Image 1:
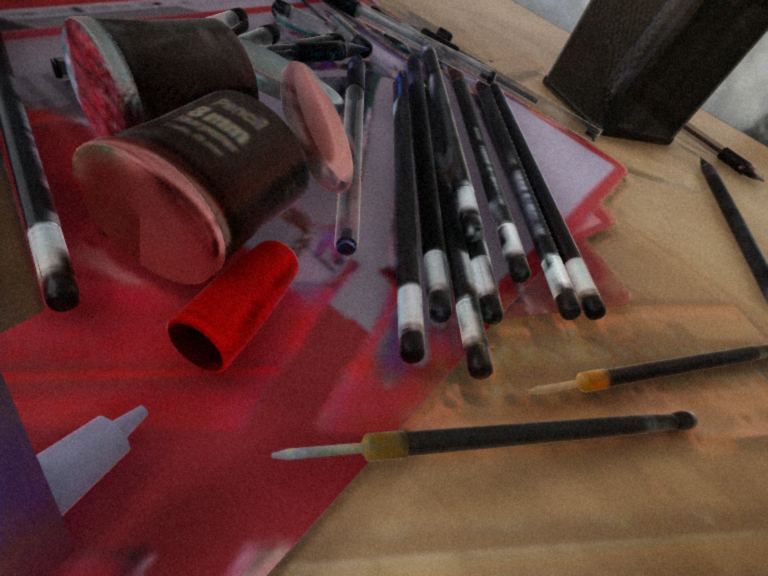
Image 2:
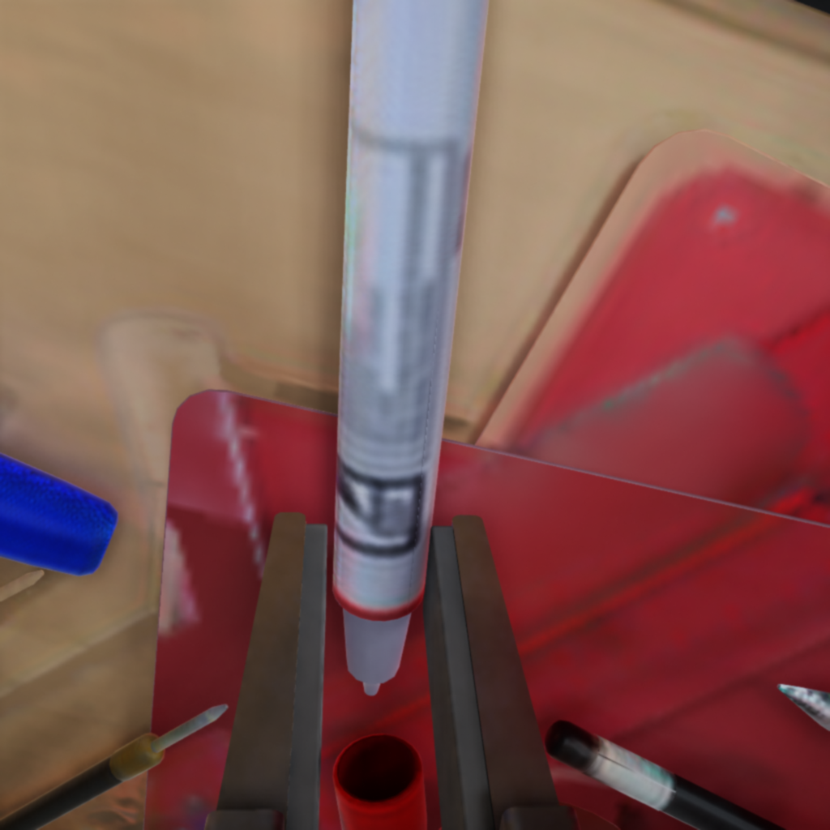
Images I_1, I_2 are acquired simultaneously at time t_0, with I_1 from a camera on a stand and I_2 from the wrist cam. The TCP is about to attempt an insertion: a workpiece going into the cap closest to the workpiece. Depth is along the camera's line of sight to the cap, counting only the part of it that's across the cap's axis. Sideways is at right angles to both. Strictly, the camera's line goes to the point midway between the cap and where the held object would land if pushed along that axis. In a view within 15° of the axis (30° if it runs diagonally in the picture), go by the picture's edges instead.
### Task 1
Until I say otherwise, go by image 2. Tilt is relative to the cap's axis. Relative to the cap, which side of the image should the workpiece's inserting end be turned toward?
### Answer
Right
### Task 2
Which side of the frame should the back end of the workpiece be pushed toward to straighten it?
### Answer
Left
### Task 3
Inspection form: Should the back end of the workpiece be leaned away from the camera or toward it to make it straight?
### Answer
The back end should be leaned 5.6° away from the camera.
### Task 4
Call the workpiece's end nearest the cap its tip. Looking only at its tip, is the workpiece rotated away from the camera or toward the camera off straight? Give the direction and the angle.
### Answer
Away from the camera, 5.6°
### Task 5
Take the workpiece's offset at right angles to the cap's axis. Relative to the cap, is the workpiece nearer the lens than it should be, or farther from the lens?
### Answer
Farther
